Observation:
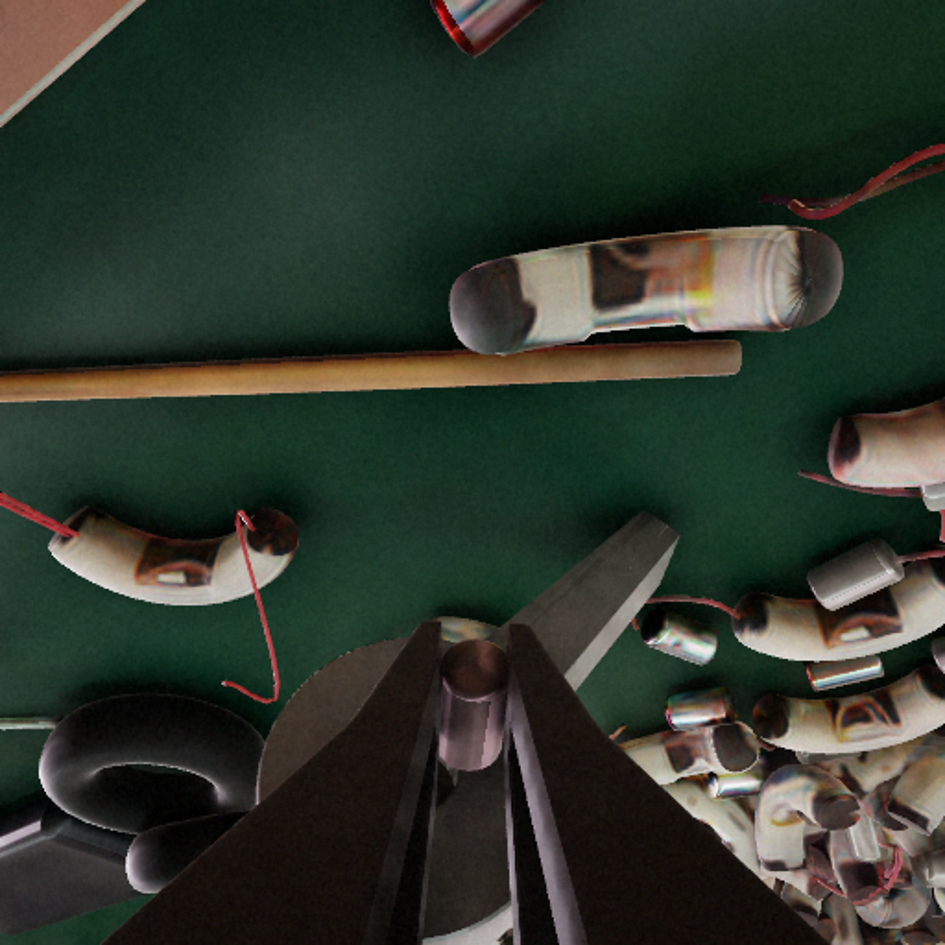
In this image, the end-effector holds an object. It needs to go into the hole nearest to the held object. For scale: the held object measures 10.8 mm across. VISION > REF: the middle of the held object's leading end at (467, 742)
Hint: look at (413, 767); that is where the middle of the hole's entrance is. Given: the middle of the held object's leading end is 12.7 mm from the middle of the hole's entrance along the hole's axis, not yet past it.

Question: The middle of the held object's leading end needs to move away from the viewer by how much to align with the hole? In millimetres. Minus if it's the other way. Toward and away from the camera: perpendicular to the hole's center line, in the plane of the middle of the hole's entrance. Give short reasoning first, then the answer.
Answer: Leading end at (467, 742), hole at (413, 767)
Gap along the axis ≈ 12.7 mm
Pushed straight in, it lands at (462, 775)
Its miss has a component of 3.0 px toward the viewer
Scale that way ≈ 5.75 px/mm
Offset = 3.0 / 5.75 = 0.5 mm
Answer: 0.5
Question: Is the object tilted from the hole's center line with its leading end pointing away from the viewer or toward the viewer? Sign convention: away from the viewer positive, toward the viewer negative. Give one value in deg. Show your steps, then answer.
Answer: If it were straight, the object would be seen about 25° from end-on
It's seen about 35° from end-on
Its tail end leans 35 - 25 = 10° away from the viewer, so its leading end points toward the viewer
Answer: -10
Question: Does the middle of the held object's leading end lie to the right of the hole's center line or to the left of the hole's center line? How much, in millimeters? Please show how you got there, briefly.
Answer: Leading end at (467, 742), hole at (413, 767)
Gap along the axis ≈ 12.7 mm
Pushed straight in, it lands at (462, 775)
Its miss has a component of 49.9 px to the right
Scale that way ≈ 5.8 px/mm
Offset = 49.9 / 5.8 = 8.6 mm
Answer: right, 8.6 mm
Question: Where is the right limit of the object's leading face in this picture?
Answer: (501, 744)
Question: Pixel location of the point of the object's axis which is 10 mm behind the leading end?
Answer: (472, 702)
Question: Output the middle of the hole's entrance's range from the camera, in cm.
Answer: 14.1 cm
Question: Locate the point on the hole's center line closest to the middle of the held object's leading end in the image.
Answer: (414, 734)
